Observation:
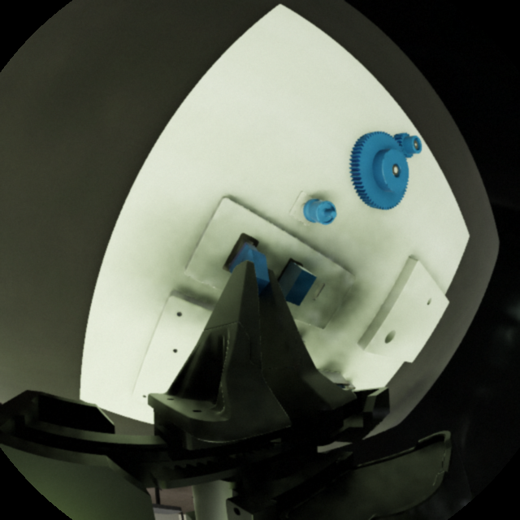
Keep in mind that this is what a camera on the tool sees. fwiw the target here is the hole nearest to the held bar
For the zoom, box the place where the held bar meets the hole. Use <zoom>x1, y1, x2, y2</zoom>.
<zoom>200, 210, 300, 310</zoom>
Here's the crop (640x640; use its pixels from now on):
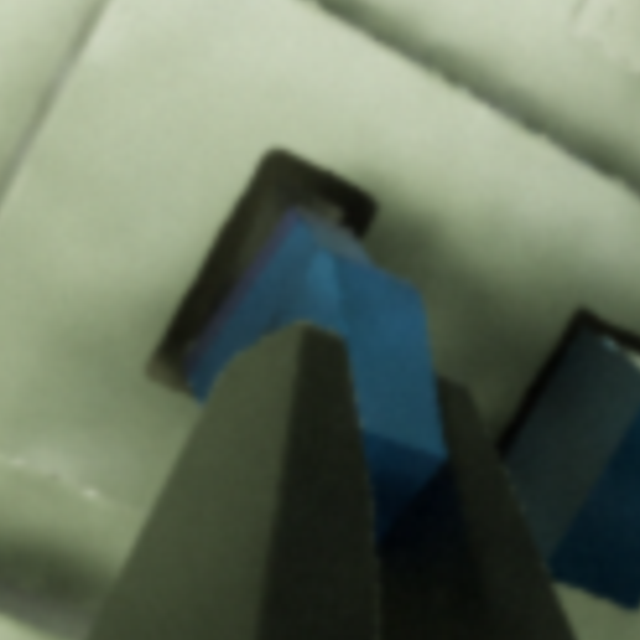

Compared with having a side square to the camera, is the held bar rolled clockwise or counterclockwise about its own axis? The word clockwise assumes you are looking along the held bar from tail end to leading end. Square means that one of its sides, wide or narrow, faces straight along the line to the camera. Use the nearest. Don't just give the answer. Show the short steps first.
Across its leading end, its midline runs from [210, 375] to [322, 217]
Square to the camera, that would run from [172, 346] to [357, 250]
So it's rolled about 34° counterclockwise
=> Counterclockwise

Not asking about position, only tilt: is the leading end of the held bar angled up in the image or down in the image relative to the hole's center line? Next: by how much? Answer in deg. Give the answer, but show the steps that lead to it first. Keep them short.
Leading end at [264, 298]
10 mm back along its center line: [300, 365]
If it were straight, that would be at [290, 331]
The difference has a component of 36.5 px down in the image
At about 11.33 px/mm, that's 36.5 / 11.33 = 3.2 mm
Its tail end leans asin(3.2 / 10) = 19° that way, so its leading end points up in the image
=> Up, 19°

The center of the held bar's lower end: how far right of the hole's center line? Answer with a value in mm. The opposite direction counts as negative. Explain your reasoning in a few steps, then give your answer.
Leading end at [264, 298], hole at [263, 286]
Gap along the axis ≈ 3.8 mm
Pushed straight in, it lands at [256, 286]
Its miss has a component of 6.9 px left
Scale that way ≈ 10.74 px/mm
Offset = 6.9 / 10.74 = 0.6 mm
=> -0.6

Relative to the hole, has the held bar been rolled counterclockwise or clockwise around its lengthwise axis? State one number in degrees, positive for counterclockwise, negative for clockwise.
0
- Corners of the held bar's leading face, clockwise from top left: [292, 203], [351, 229], [239, 385], [181, 365]
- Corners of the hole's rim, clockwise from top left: [279, 177], [348, 213], [247, 393], [177, 360]
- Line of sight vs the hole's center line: 20°
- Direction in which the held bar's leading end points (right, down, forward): [-0.36, -0.57, 0.74]
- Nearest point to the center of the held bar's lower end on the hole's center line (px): [271, 298]
